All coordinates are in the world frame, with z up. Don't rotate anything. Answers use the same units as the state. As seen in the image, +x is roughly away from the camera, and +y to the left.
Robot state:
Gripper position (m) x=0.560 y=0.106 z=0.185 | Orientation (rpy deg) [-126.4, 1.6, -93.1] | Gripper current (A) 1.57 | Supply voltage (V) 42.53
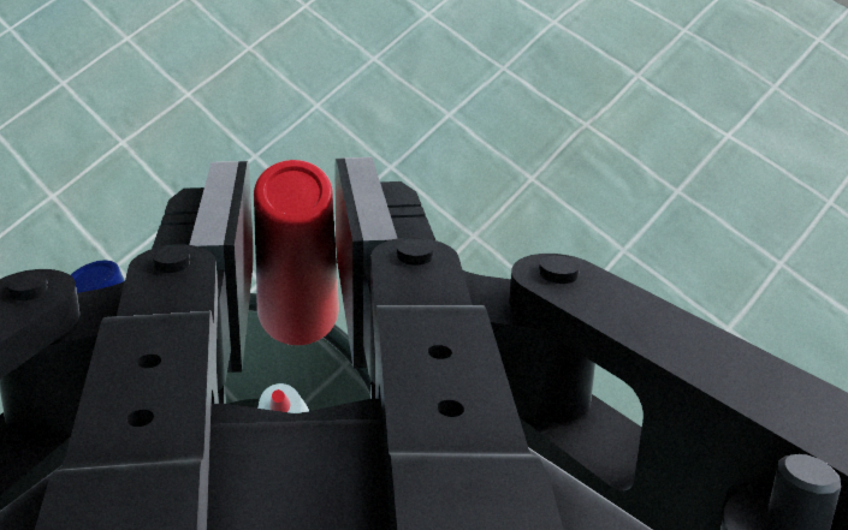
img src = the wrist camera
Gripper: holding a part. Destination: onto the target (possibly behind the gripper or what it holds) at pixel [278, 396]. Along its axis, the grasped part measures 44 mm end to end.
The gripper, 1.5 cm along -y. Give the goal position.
x=0.560 y=0.091 z=0.185
